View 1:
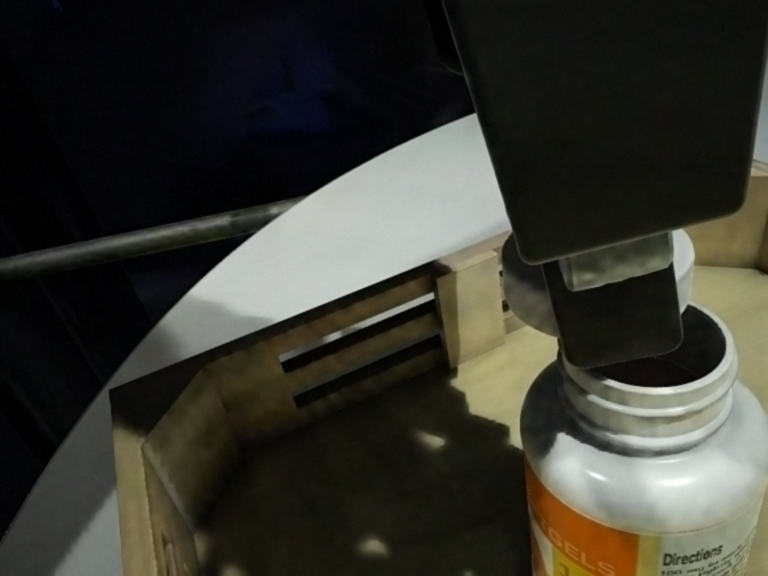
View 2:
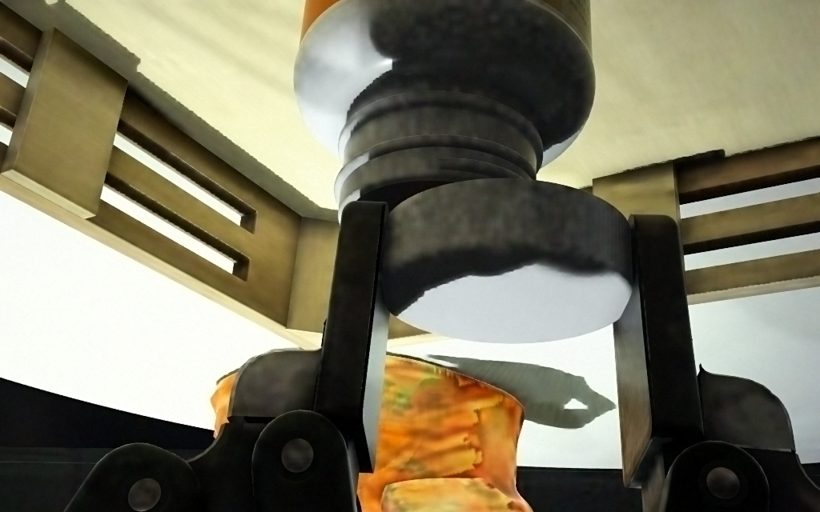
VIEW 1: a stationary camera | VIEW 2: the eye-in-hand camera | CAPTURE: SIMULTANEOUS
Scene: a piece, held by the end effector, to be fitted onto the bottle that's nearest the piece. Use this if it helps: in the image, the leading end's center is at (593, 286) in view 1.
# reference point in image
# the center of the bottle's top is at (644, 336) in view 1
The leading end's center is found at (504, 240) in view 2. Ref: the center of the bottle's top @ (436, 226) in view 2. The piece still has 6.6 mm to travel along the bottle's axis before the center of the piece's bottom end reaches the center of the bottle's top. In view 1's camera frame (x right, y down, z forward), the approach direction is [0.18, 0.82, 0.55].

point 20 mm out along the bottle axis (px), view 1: (649, 259)
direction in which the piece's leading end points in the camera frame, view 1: [0.18, 0.81, 0.55]
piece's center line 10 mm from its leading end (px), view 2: (503, 296)
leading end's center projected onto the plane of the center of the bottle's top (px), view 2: (505, 205)
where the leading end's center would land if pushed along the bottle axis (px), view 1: (592, 308)

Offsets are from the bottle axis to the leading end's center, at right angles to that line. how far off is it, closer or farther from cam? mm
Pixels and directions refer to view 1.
farther, 9.1 mm

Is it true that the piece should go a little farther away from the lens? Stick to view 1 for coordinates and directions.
No

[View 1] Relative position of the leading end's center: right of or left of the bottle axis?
left

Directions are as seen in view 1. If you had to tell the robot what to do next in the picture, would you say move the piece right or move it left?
I'd say move it right.

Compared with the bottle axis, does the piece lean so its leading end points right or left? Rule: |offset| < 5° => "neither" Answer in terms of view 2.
neither
